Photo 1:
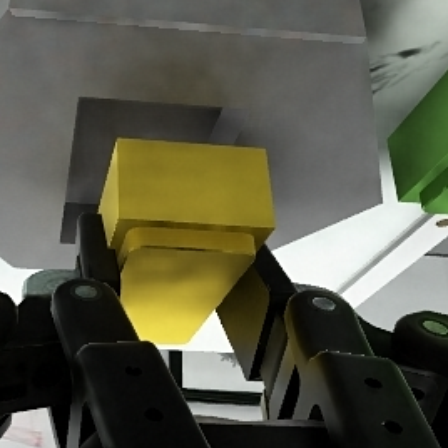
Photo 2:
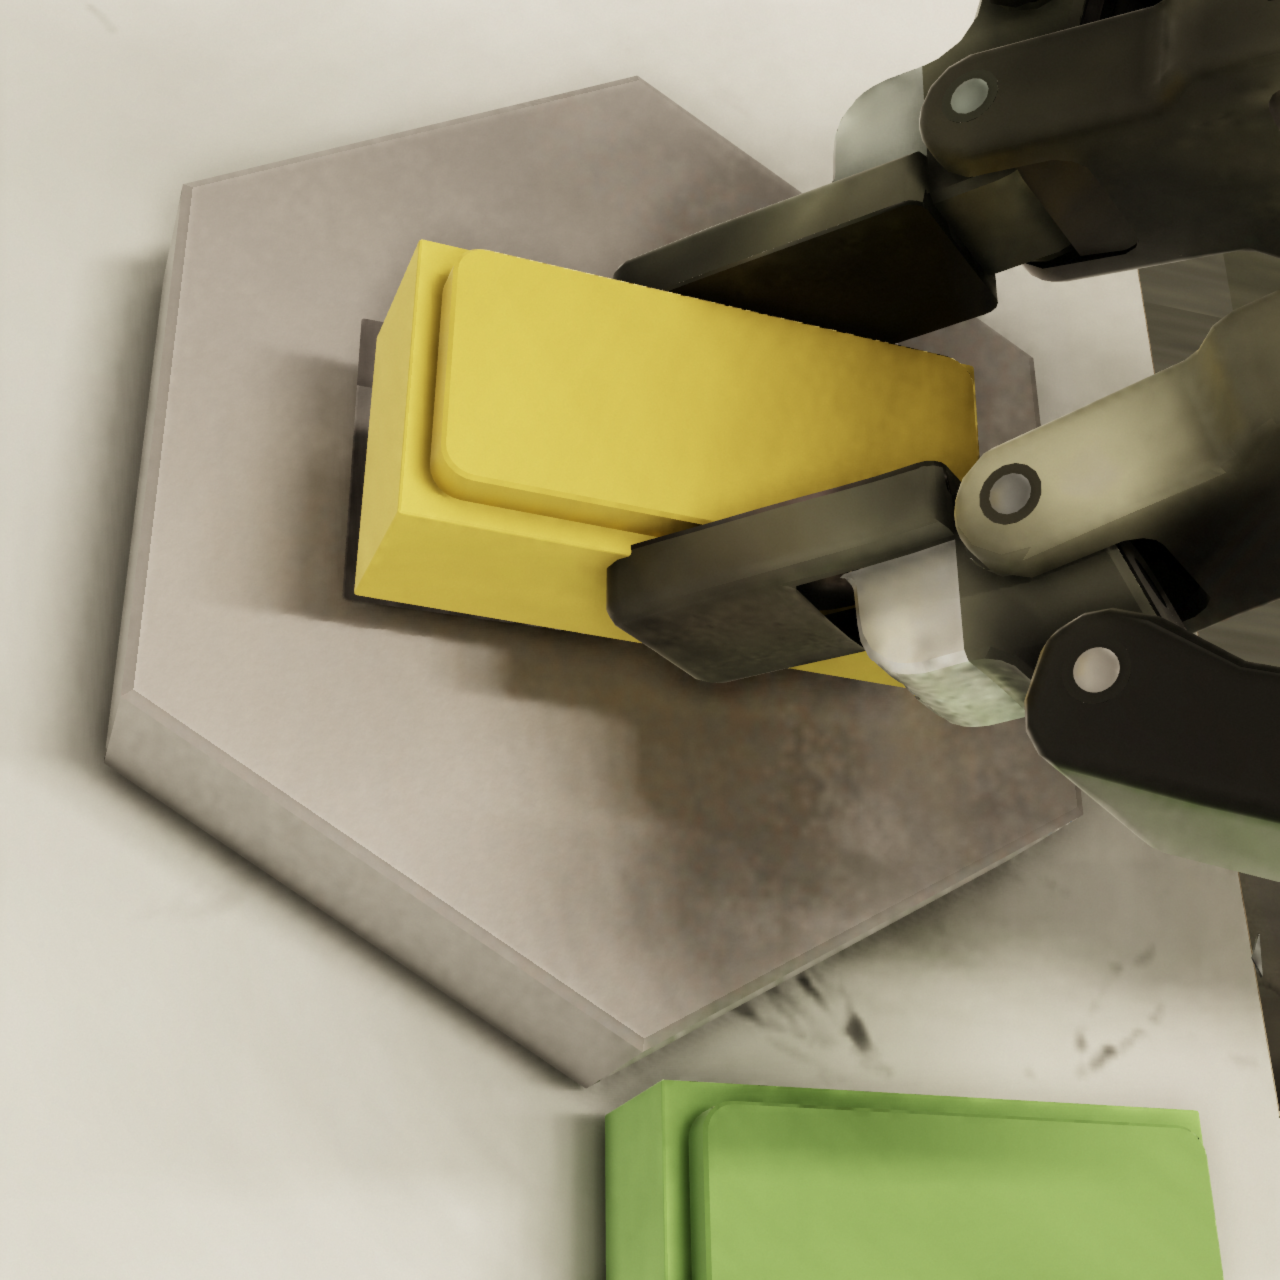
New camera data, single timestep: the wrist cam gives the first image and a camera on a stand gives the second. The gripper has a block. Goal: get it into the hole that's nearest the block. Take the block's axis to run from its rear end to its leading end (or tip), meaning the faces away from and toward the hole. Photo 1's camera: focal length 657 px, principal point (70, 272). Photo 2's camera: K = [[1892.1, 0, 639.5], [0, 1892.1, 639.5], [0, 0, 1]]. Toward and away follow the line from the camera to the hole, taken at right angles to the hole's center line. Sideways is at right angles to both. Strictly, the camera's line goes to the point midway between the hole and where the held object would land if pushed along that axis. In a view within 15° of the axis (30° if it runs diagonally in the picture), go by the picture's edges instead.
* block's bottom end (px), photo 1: (159, 217)
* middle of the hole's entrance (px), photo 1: (138, 188)
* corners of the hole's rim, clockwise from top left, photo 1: (78, 96), (251, 109), (178, 250), (59, 243)
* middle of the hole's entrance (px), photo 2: (641, 501)
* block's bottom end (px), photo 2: (645, 515)
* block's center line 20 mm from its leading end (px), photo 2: (712, 429)
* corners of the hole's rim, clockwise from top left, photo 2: (361, 317), (895, 418), (914, 680), (342, 599)
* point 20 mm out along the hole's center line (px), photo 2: (702, 416)
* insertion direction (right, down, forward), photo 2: [-0.33, 0.40, 0.85]
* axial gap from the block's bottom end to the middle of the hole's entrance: 7.0 mm
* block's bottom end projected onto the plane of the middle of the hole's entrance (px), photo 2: (625, 542)
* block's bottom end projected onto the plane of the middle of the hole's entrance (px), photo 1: (159, 193)
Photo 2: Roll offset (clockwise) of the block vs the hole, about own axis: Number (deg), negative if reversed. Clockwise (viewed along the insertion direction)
1
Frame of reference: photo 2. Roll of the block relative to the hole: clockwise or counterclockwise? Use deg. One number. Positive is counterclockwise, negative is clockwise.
-1
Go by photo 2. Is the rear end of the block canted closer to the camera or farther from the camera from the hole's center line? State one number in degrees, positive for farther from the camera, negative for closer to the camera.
0
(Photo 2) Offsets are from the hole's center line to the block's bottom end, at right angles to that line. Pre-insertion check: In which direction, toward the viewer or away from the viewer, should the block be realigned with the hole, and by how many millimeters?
Away from the viewer, 6.0 mm
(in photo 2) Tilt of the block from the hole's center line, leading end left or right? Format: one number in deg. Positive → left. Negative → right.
1
